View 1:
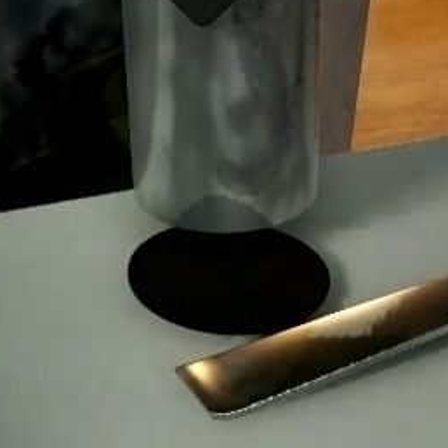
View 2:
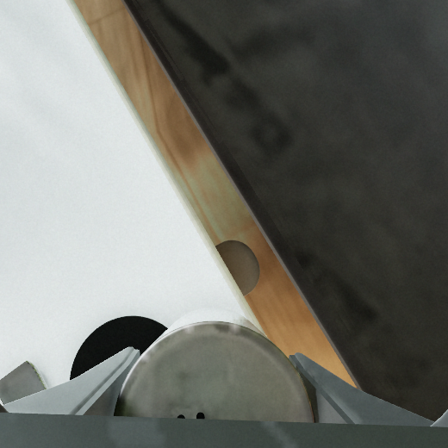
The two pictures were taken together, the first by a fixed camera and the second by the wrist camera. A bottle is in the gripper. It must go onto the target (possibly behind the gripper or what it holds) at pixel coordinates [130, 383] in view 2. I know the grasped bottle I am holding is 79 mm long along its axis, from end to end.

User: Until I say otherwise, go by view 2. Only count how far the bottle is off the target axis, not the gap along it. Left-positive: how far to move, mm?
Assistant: 21.8 mm
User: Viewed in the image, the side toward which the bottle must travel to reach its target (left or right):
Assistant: Left
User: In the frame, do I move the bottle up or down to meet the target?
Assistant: down
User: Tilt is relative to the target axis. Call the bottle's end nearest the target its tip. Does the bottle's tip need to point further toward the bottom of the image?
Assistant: No
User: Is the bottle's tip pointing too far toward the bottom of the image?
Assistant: Yes
